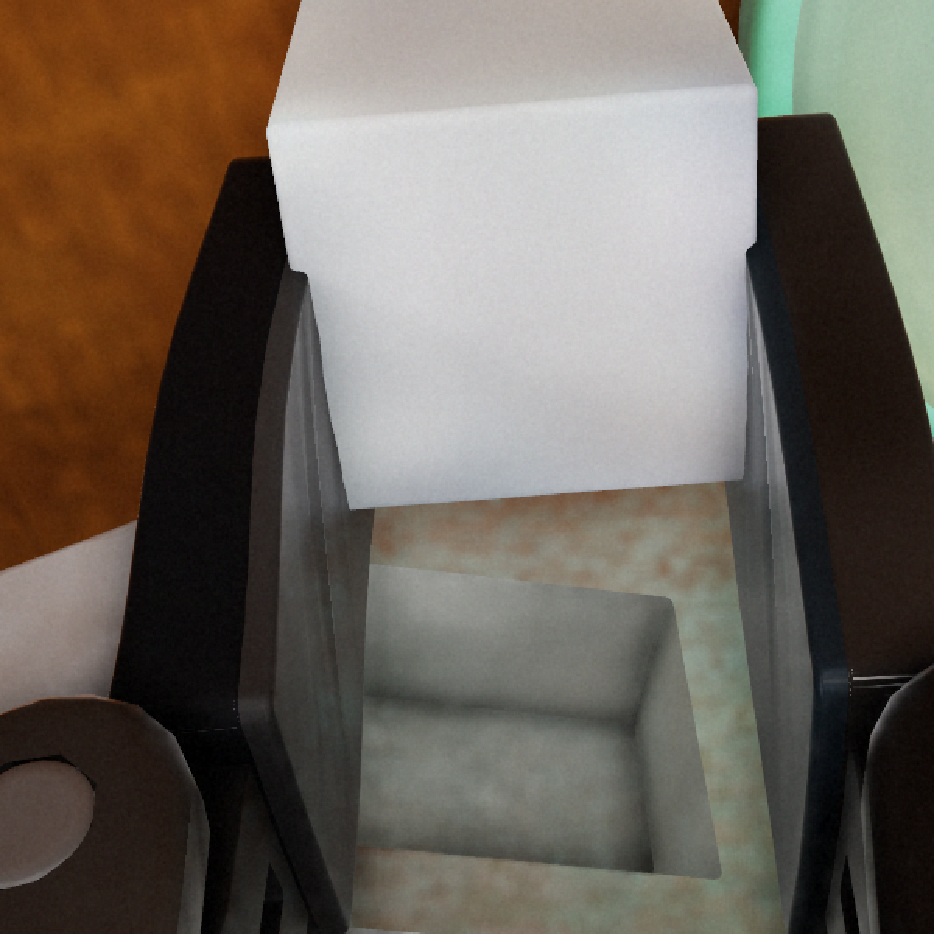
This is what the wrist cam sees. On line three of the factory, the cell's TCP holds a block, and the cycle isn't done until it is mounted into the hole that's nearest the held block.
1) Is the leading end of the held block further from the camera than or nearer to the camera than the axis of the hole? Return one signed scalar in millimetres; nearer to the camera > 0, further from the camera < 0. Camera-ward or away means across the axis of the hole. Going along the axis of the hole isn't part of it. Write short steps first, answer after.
Leading end at [533, 381], hole at [512, 704]
Gap along the axis ≈ 21.8 mm
Pushed straight in, it lands at [479, 631]
Its miss has a component of 63.9 px further from the camera
Scale that way ≈ 10.17 px/mm
Offset = 63.9 / 10.17 = 6.3 mm
Final answer: -6.3

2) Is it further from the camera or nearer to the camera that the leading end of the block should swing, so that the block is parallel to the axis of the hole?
nearer

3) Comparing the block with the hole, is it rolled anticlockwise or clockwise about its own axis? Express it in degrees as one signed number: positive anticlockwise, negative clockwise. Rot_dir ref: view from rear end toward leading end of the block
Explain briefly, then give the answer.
Across its leading end, its midline runs from [345, 396] to [722, 366]
Matched to the hole, that would run from [345, 396] to [722, 366]
So it's rolled about 0°
Final answer: 0

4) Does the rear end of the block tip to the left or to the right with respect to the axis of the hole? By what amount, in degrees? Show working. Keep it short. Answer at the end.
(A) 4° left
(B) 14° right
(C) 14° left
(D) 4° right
Leading end at [533, 381]
20 mm back along its center line: [509, 91]
If it were straight, that would be at [594, 94]
The difference has a component of 83.4 px to the left
At about 17.44 px/mm, that's 83.4 / 17.44 = 4.8 mm
Its rear end leans asin(4.8 / 20) = 14° that way, so its leading end points to the right
Final answer: C

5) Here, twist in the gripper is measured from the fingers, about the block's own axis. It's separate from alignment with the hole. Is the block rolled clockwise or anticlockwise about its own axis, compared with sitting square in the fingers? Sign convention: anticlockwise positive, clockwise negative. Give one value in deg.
+2

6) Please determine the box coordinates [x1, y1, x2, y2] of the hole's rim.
[309, 560, 723, 880]

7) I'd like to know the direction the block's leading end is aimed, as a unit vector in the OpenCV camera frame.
[0.09, 0.85, 0.52]
